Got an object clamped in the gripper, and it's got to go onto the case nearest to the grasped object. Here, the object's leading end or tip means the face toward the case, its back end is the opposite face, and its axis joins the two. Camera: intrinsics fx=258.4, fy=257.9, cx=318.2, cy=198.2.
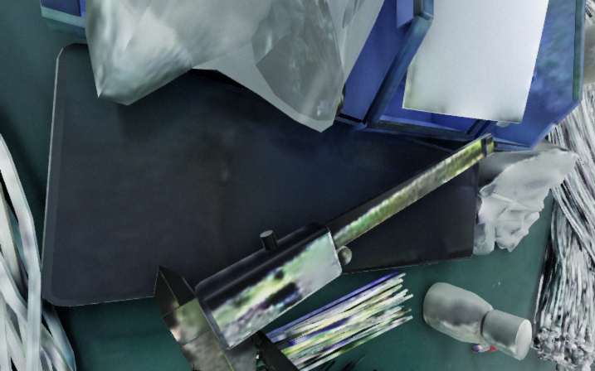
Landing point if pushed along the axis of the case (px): (362, 205)
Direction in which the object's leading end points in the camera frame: [-0.52, -0.13, 0.85]
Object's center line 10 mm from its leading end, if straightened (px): (399, 208)
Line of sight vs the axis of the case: 42°
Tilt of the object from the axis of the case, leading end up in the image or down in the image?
Up
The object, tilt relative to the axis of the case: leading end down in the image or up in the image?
Up
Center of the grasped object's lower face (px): (386, 207)
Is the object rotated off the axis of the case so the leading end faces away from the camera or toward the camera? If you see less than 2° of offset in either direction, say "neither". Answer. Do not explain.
neither
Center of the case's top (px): (363, 198)
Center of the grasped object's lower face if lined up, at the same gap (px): (386, 200)
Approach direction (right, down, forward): [-0.54, -0.04, 0.84]
